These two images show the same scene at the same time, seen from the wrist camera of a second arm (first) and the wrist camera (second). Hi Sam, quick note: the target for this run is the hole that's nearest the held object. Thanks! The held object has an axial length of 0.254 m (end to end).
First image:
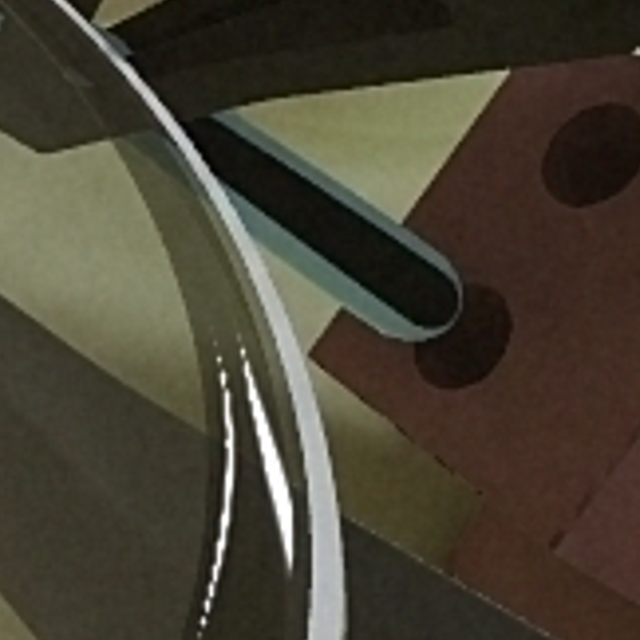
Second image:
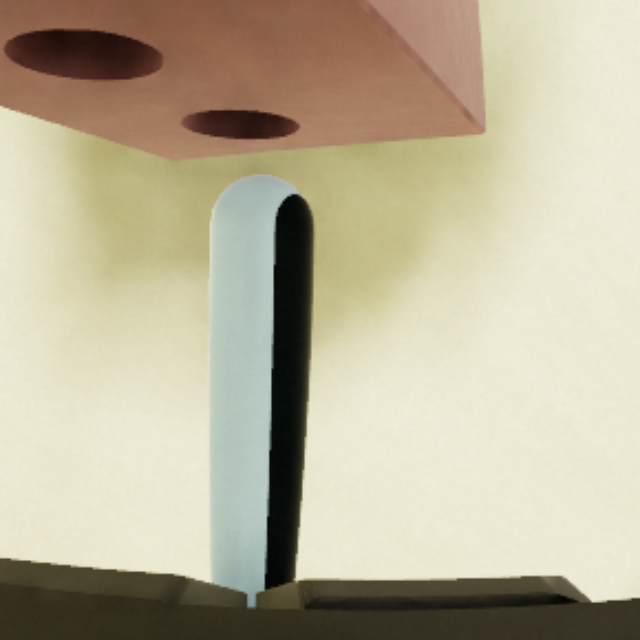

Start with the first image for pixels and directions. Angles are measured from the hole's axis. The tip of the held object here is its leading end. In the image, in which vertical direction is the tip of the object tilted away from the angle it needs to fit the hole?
Down

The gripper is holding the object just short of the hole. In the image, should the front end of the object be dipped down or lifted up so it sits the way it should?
up

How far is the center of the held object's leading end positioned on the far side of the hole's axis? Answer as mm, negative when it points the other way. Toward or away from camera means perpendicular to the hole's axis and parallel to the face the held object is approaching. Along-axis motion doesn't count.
-4.4

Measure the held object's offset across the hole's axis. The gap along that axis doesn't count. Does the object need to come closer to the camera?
No.

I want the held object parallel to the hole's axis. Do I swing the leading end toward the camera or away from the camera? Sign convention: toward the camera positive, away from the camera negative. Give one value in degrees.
+1.5

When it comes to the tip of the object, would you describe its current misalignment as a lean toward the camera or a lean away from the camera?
Away
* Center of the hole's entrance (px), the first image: [461, 336]
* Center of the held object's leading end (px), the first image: [441, 315]
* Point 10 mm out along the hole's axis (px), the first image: [404, 302]
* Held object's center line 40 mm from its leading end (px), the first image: [226, 162]
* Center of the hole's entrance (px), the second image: [240, 125]
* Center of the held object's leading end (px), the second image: [263, 176]
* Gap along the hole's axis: 7.8 mm
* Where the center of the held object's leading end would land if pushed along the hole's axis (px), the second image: [263, 120]
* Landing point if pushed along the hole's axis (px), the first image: [486, 343]
